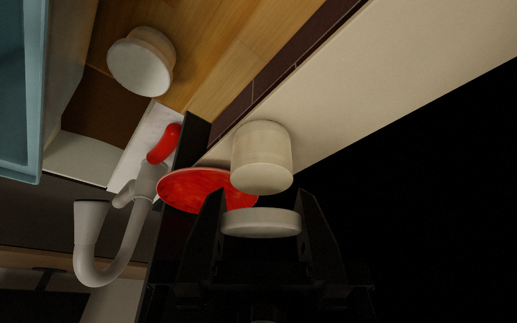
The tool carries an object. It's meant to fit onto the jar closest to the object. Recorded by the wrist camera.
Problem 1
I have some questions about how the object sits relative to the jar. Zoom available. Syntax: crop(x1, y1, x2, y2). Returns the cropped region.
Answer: crop(190, 150, 300, 260)
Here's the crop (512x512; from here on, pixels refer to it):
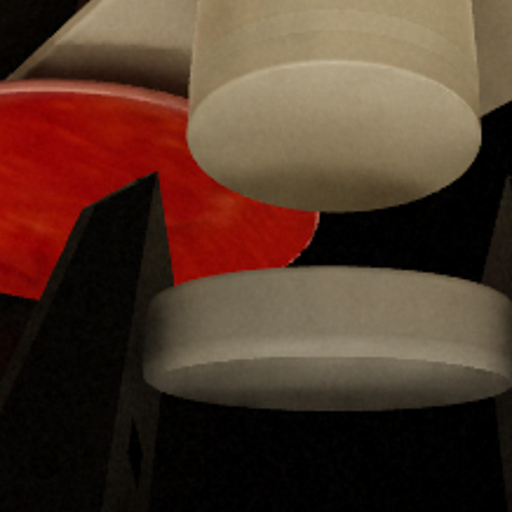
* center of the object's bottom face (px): x=331, y=313
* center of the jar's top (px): x=333, y=147
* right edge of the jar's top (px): x=482, y=148
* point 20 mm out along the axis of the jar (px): x=332, y=290
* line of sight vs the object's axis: 78 deg
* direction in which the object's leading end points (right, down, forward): [0.01, -0.89, 0.45]
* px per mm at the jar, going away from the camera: 3.8
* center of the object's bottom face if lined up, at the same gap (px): x=332, y=303
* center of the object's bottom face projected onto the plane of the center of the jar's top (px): x=332, y=158

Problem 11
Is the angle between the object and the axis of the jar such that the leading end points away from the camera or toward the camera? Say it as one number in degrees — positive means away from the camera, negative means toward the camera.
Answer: -9

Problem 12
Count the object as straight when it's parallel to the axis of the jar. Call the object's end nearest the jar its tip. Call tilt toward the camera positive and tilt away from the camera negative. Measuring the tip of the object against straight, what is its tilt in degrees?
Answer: +9°

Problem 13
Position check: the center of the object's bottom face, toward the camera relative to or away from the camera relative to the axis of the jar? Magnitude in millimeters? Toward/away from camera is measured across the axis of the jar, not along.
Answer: away, 3.1 mm

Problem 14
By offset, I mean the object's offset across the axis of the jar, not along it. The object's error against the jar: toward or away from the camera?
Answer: Away

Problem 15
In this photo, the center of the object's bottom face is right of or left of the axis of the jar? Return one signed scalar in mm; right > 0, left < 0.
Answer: -0.2
